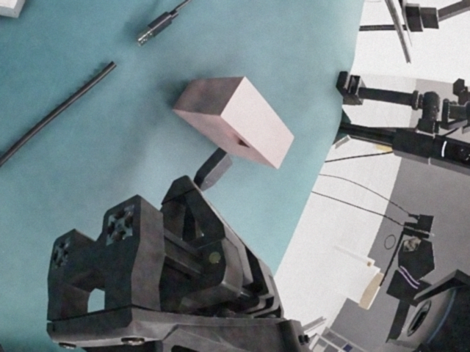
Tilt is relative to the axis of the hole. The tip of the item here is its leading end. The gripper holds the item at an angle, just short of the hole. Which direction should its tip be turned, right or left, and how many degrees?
Left, 13 degrees

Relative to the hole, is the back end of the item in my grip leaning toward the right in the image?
No

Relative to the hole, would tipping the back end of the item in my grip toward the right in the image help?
Yes
